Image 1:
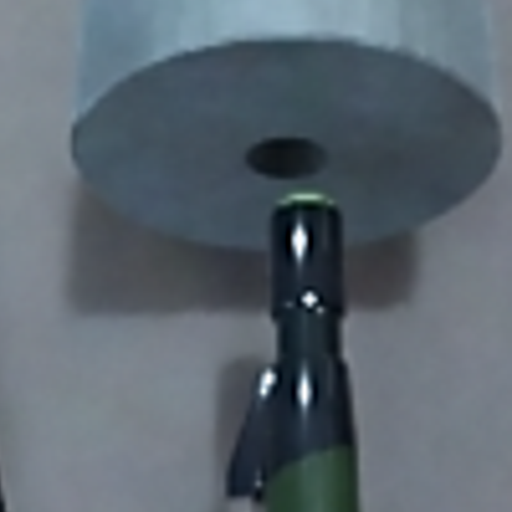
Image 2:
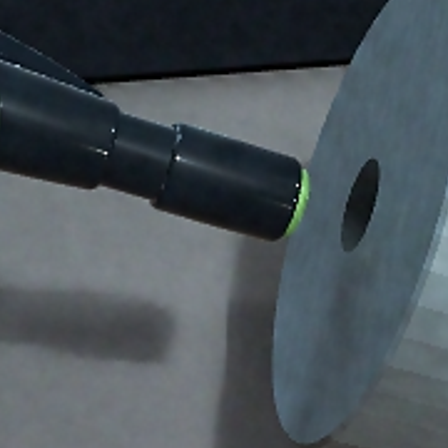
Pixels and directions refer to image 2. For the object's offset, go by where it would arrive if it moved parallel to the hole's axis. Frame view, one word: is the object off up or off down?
down
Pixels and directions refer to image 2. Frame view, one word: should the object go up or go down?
up
